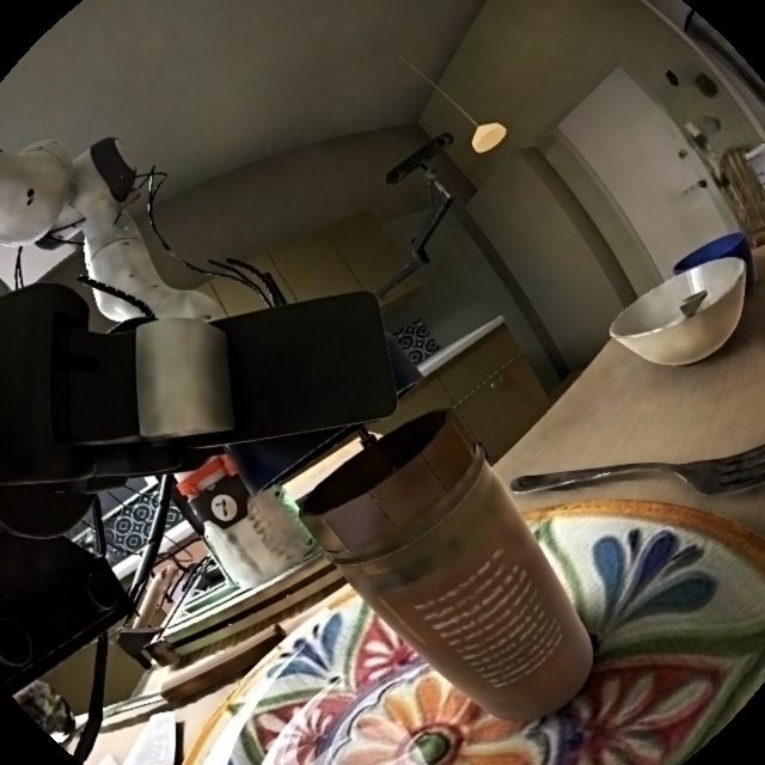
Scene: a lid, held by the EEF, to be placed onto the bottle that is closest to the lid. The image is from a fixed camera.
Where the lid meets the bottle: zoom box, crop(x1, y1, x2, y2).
crop(90, 320, 470, 700)
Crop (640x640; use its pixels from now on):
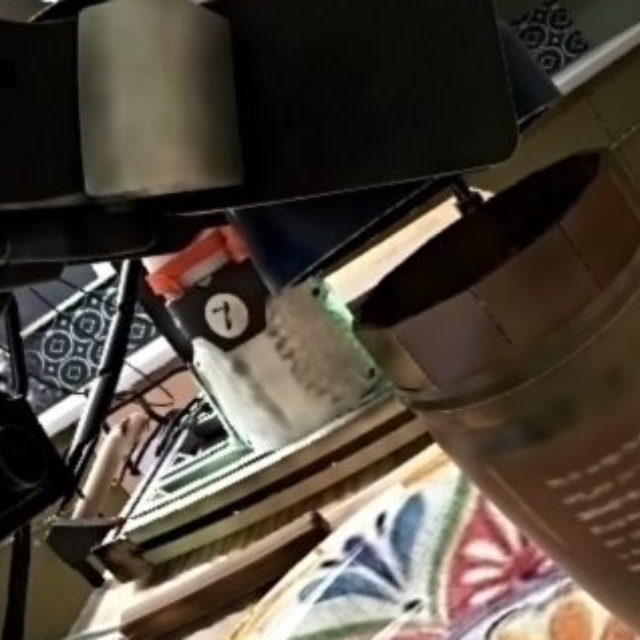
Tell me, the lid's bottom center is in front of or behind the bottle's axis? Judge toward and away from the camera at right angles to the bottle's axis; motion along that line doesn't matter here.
behind
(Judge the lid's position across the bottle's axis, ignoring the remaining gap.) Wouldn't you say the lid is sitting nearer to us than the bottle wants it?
No
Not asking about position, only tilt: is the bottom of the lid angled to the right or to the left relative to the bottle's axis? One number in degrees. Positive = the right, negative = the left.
2
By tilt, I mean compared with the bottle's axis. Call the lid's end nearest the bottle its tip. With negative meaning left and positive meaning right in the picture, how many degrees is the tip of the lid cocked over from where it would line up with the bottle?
2°
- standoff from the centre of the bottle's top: 8.0 mm
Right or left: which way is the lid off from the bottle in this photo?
It's off to the left.
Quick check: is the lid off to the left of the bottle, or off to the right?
It's off to the left.
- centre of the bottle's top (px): (476, 232)
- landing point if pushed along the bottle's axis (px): (451, 244)
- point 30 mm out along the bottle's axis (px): (361, 55)
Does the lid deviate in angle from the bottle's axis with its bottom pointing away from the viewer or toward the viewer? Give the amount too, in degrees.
7° toward
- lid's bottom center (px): (421, 199)
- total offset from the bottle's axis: 5.0 mm
